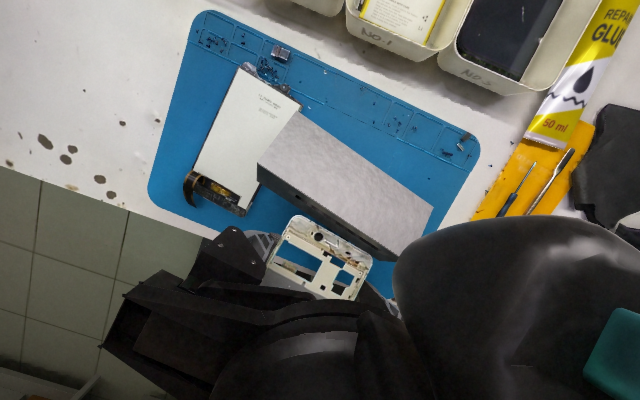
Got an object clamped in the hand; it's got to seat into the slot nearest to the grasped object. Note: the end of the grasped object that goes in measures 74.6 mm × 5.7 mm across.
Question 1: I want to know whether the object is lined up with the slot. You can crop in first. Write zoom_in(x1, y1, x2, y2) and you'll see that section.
zoom_in(290, 160, 460, 330)
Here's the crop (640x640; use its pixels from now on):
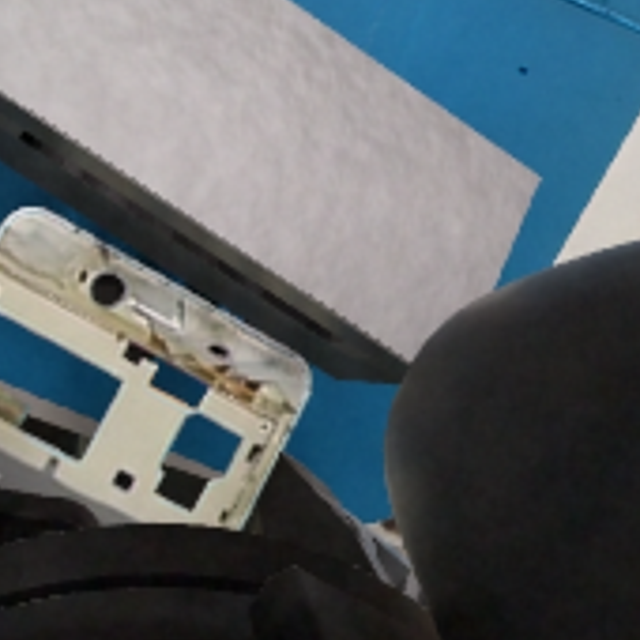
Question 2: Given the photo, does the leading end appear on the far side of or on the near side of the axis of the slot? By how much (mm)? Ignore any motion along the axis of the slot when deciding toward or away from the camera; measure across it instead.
Can't tell exactly from this view: probably between 10.0 mm to the far side and 22.0 mm to the far side. I'd look again from closer, or from another side.
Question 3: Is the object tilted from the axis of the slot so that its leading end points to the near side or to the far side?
near side
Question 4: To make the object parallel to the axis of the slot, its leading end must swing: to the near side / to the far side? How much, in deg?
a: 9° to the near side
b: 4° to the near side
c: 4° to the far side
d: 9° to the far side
d
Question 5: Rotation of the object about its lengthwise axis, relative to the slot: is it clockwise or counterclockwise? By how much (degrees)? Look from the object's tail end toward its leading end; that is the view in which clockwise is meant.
1° counterclockwise
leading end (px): (173, 282)
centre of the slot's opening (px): (183, 241)
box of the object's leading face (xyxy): [32, 201, 311, 361]
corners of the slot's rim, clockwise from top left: (24, 130), (347, 342), (329, 342), (18, 138)
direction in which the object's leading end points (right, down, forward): [0.49, -0.86, 0.16]
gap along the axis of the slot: 4.8 mm
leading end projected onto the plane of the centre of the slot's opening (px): (183, 263)
